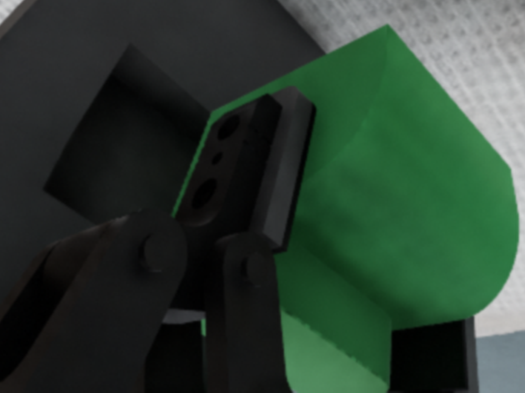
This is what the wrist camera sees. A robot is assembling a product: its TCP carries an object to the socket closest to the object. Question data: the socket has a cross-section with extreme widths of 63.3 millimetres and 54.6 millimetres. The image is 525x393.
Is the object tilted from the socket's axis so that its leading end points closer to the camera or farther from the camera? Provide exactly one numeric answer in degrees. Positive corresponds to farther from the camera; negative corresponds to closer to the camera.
0.7
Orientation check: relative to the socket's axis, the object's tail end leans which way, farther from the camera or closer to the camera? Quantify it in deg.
0.7° closer
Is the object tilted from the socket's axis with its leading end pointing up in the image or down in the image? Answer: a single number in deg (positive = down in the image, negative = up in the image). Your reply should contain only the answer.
1.0
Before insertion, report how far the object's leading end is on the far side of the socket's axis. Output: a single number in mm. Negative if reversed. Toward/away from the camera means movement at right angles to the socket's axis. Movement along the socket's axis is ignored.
5.1
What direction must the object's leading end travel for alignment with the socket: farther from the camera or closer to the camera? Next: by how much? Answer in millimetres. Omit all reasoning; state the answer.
5.1 mm closer
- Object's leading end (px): (258,249)
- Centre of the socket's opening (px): (170,167)
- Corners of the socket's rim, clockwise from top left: (130,42), (257,153), (215,304), (38,187)
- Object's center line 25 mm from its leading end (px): (328,229)
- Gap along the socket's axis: 20.7 mm
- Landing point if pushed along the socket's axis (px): (208,263)
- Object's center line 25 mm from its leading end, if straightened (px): (329,231)
